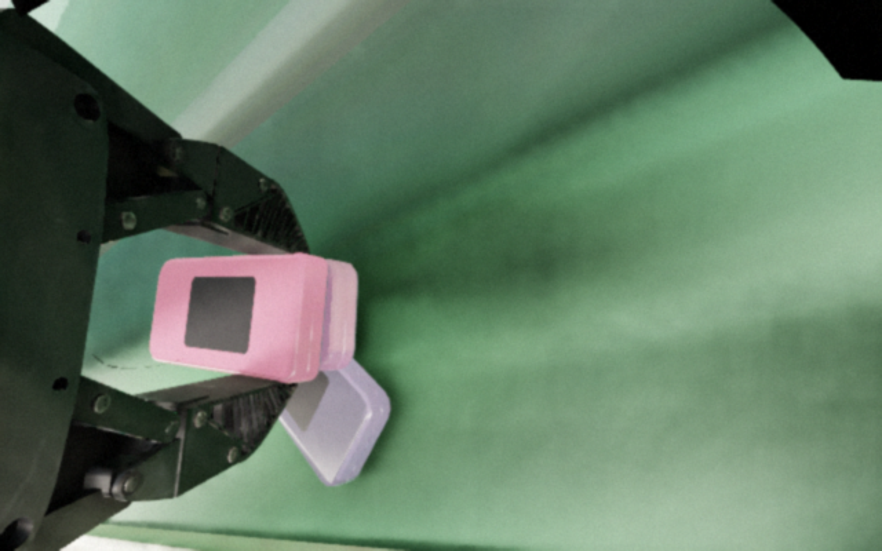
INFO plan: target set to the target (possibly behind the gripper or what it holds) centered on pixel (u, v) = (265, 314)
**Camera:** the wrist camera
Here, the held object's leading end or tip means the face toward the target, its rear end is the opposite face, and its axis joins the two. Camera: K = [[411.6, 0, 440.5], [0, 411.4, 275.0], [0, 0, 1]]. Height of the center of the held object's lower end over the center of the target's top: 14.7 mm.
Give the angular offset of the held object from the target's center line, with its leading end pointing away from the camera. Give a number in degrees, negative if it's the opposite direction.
7

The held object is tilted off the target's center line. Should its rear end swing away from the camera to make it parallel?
yes

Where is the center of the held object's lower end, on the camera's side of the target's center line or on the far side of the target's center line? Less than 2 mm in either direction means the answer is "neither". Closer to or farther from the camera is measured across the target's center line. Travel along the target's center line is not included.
camera's side

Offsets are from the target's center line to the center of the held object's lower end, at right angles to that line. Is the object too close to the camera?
Yes.

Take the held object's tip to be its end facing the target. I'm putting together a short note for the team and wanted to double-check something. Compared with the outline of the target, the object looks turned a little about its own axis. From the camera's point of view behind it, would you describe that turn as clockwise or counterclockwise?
Clockwise

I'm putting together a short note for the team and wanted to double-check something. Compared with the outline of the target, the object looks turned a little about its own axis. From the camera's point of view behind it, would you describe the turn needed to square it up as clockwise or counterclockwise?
Counterclockwise

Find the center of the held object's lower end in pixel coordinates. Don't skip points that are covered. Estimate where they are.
(247, 314)

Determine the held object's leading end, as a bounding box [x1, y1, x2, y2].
[179, 261, 331, 379]

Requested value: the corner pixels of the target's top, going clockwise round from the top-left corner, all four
(219, 272), (336, 257), (329, 372), (210, 360)

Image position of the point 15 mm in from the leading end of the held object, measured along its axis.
(218, 313)

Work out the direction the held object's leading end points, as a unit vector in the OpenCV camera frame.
[0.47, 0.13, 0.87]

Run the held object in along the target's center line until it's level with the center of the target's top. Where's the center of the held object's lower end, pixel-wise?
(273, 316)

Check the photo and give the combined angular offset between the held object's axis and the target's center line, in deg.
7°
